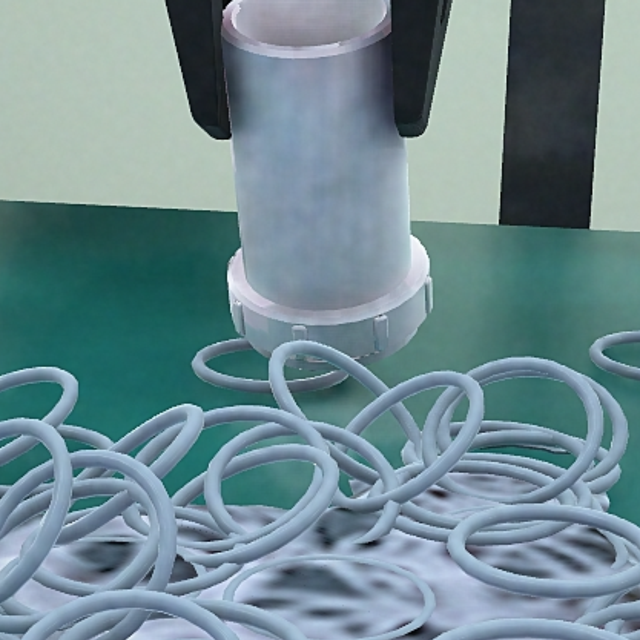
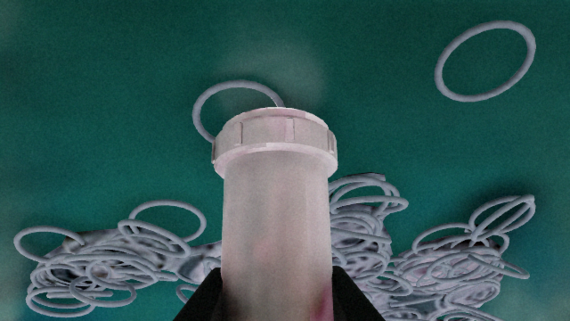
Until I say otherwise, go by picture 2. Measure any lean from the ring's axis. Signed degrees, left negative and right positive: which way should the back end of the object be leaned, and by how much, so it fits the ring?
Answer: +3°
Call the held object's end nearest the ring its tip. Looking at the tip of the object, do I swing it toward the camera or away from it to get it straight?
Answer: Away
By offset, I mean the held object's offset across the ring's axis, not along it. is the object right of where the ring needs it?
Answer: yes
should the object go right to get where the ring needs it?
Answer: no
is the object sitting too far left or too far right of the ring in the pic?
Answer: too far right
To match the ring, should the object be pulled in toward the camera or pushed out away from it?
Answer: Pushed out
